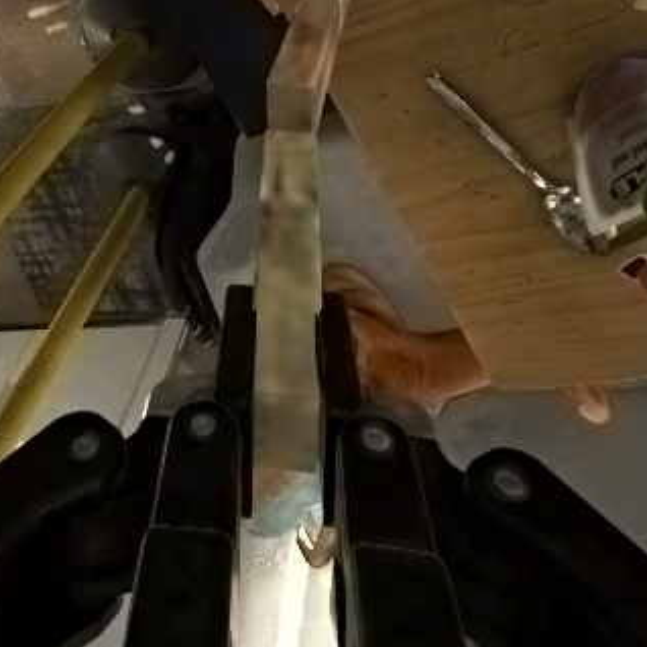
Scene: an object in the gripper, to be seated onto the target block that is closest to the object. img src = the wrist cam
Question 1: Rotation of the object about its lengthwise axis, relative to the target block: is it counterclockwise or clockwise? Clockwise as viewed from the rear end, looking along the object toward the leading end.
clockwise
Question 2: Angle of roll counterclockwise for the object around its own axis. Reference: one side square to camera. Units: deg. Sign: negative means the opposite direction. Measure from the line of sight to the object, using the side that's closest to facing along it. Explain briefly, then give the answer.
Across its leading end, its midline runs from (263, 161) to (313, 165)
Square to the camera, that would run from (263, 162) to (313, 165)
So it's rolled about 2° clockwise
Answer: -2
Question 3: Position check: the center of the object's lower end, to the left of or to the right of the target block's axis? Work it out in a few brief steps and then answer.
Leading end at (288, 163), target block at (289, 117)
Gap along the axis ≈ 19.1 mm
Pushed straight on, it lands at (299, 125)
Its miss has a component of 11.8 px right
Scale that way ≈ 3.13 px/mm
Offset = 11.8 / 3.13 = 3.8 mm
Answer: right
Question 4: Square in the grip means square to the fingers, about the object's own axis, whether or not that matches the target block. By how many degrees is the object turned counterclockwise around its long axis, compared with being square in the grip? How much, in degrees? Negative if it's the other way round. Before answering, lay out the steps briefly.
Across its leading end, its midline runs from (263, 161) to (313, 165)
Square in the fingers, that would run from (263, 162) to (313, 165)
So it's rolled about 1° clockwise
Answer: -1
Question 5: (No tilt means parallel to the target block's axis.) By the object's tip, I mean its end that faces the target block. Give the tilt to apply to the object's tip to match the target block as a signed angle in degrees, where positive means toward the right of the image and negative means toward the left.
+11°
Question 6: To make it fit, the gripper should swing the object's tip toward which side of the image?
Right
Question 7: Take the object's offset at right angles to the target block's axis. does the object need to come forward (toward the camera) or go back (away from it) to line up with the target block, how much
forward, 1.6 mm
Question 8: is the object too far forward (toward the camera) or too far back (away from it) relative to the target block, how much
too far back, 1.6 mm
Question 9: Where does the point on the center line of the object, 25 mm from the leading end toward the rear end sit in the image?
(287, 230)
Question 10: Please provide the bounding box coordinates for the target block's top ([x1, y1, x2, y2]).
[265, 81, 312, 152]
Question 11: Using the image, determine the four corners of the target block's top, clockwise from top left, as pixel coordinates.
(265, 81), (312, 87), (312, 152), (267, 145)
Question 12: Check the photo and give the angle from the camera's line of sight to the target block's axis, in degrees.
37
